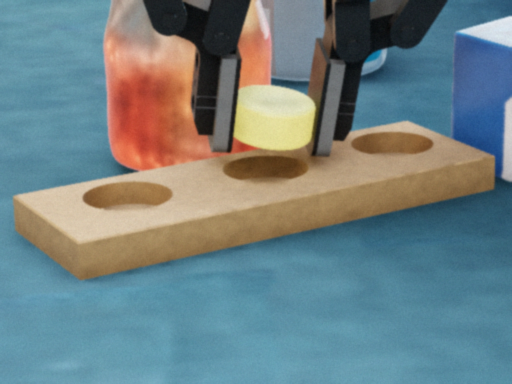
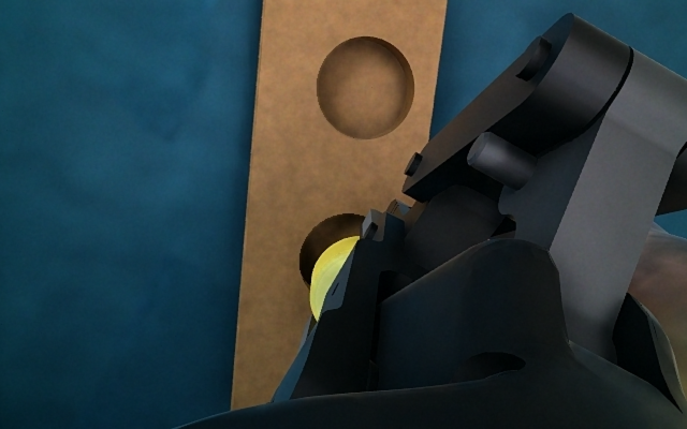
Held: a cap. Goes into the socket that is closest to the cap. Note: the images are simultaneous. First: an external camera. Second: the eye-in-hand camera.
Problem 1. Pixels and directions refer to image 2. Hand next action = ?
Swing the cap's rear end 9° right and 4° toward the top of the picture, pivoting on its leading end. Shift the cap 2.0 mm left and 3.5 mm toward the top of the picture. Then slide it straight in.
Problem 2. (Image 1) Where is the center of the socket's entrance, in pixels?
[265, 168]
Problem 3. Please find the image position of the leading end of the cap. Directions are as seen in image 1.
[269, 135]
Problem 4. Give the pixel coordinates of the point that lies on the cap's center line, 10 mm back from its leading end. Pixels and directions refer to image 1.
[273, 108]
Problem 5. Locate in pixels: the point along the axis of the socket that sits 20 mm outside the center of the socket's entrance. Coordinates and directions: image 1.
[264, 113]
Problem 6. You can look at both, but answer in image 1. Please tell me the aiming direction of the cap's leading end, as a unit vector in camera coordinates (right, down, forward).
[-0.13, 0.91, 0.40]
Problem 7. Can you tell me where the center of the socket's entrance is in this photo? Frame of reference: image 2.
[346, 260]
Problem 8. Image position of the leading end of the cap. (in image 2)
[360, 281]
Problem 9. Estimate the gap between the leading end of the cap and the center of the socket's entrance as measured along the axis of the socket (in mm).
11.1
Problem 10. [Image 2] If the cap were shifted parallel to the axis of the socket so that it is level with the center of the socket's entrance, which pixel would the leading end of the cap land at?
[353, 270]
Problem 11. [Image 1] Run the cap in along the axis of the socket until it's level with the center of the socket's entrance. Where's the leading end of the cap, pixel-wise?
[270, 165]
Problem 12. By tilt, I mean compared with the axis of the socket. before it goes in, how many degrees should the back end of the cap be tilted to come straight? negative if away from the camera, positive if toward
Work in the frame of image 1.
-5°
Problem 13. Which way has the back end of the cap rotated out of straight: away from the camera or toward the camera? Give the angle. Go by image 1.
Toward the camera, 5°
